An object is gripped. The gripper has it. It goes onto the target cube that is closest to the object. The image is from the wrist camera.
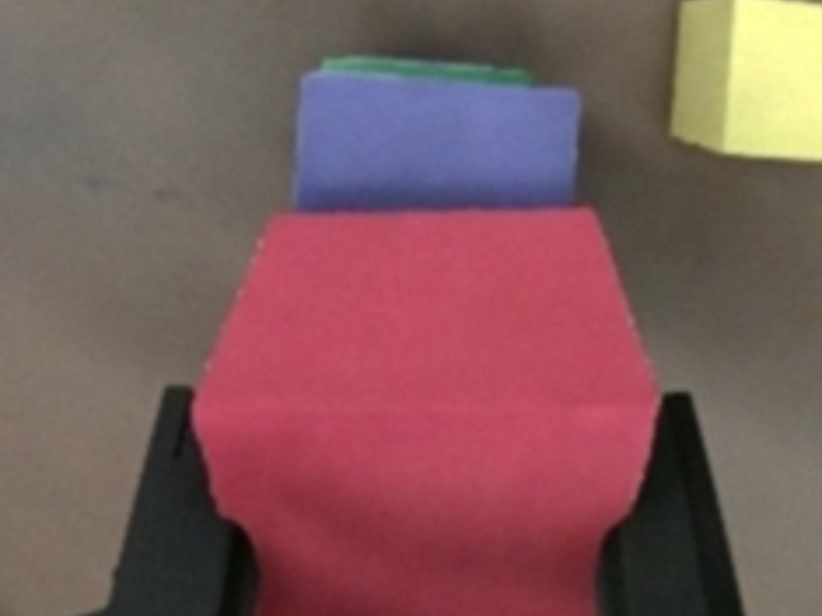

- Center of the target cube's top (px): [432, 223]
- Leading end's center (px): [433, 336]
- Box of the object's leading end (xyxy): [272, 205, 592, 439]
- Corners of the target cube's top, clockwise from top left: [299, 68], [583, 88], [553, 362], [286, 348]
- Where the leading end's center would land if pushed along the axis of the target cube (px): [430, 320]
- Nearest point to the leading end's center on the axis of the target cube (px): [435, 234]
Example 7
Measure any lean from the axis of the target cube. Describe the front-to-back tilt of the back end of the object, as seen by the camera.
Leaning away from the camera
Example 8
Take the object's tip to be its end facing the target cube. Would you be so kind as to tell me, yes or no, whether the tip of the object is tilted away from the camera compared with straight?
No
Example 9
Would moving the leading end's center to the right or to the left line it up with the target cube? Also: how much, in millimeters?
Right, 4.3 mm
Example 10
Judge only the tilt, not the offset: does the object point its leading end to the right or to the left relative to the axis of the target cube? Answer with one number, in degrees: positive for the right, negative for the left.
7
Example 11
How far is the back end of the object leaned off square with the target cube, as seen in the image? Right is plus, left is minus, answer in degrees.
-7°
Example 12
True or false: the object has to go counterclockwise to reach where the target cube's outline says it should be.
False.
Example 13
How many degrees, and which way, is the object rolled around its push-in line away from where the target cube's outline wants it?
5° counterclockwise.
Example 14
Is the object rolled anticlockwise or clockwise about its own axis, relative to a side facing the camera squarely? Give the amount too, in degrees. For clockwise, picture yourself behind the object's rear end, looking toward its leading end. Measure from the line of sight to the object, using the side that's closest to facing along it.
Anticlockwise, 2 degrees
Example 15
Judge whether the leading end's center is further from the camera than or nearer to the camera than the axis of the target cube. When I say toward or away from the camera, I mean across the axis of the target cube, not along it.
Further
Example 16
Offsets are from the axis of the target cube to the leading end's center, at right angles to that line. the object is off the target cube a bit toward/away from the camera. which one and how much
away, 21.1 mm
